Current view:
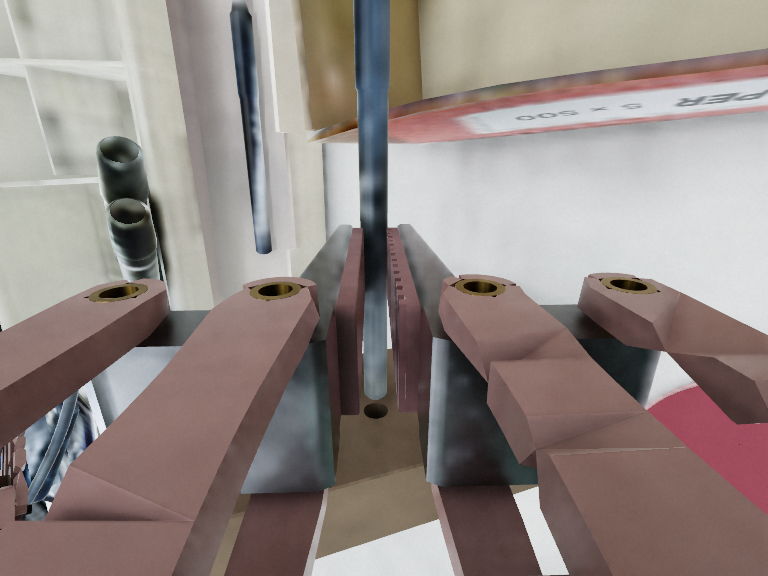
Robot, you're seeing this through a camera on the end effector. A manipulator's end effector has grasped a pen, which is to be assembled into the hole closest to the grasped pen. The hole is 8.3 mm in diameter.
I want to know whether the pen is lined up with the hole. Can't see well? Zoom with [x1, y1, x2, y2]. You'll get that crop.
[270, 320, 420, 470]
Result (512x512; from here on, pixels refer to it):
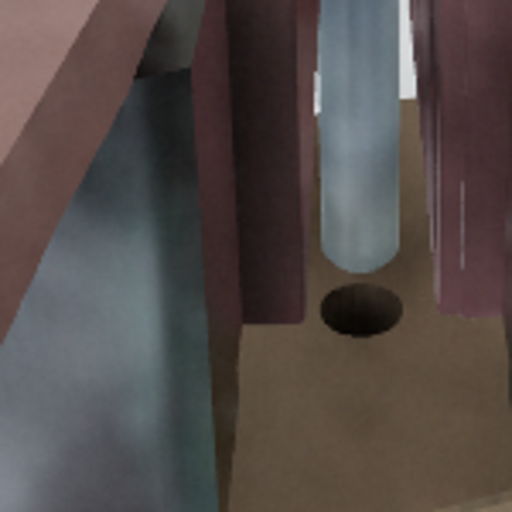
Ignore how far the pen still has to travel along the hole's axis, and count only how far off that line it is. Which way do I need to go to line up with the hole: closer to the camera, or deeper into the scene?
Closer to the camera.
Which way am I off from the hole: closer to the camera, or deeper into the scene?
Deeper into the scene.
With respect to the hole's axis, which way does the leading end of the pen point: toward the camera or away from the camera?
Away
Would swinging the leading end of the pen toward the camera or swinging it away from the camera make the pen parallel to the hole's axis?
Toward
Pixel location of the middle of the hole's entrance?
(361, 309)
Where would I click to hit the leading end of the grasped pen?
(360, 252)
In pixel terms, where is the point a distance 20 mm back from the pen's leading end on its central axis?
(359, 84)
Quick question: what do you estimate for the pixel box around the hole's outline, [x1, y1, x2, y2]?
[319, 283, 403, 336]
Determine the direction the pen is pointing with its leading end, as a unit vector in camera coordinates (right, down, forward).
[0.00, 0.91, 0.42]
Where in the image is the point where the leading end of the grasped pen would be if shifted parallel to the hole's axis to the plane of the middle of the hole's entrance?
(360, 293)
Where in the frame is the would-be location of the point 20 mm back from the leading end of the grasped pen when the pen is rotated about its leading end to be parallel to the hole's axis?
(361, 76)
